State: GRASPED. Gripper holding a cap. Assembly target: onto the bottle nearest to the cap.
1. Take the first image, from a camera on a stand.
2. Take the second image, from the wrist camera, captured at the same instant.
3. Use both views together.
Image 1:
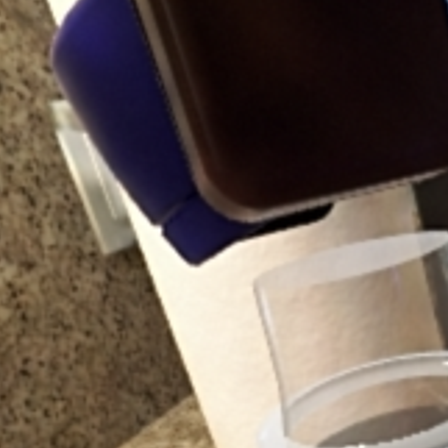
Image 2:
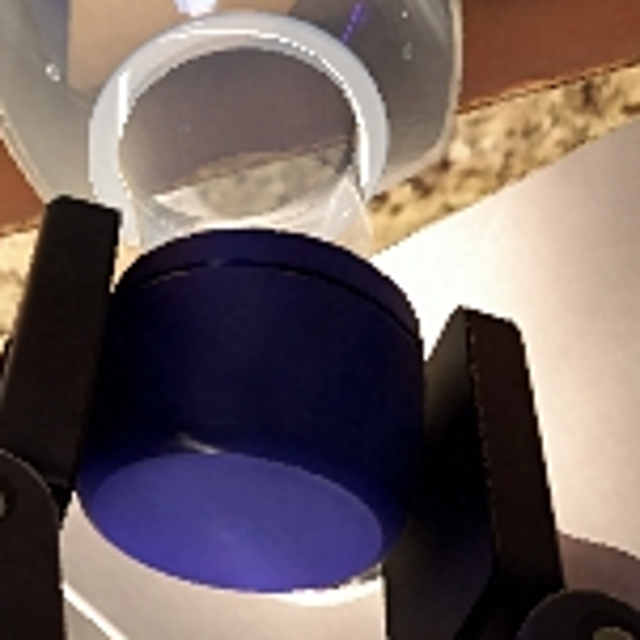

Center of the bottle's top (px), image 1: (351, 257)
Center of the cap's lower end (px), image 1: (310, 191)
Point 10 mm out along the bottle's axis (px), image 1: (328, 165)
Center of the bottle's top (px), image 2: (256, 249)
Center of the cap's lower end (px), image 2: (265, 324)
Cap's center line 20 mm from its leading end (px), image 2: (239, 508)
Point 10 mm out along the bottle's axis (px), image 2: (267, 313)
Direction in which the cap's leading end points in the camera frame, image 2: [0.15, -0.78, 0.61]
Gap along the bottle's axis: 7.9 mm
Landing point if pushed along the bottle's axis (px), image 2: (257, 274)
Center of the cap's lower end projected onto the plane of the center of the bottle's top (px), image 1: (330, 265)
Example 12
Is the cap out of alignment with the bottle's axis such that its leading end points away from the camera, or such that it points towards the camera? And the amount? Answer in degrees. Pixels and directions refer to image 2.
Towards, 13 deg
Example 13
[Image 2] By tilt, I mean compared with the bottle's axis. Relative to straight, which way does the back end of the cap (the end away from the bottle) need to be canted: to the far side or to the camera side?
Camera side
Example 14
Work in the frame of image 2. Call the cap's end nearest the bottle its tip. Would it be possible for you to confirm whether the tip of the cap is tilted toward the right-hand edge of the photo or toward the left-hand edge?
It is tilted toward the right-hand edge.
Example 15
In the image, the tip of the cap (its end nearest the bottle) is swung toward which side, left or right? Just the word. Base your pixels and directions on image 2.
right
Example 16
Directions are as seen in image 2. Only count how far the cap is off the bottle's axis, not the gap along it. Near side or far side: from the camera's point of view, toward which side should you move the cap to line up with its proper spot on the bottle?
Near side
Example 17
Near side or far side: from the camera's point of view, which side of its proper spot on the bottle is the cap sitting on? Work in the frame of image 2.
Far side
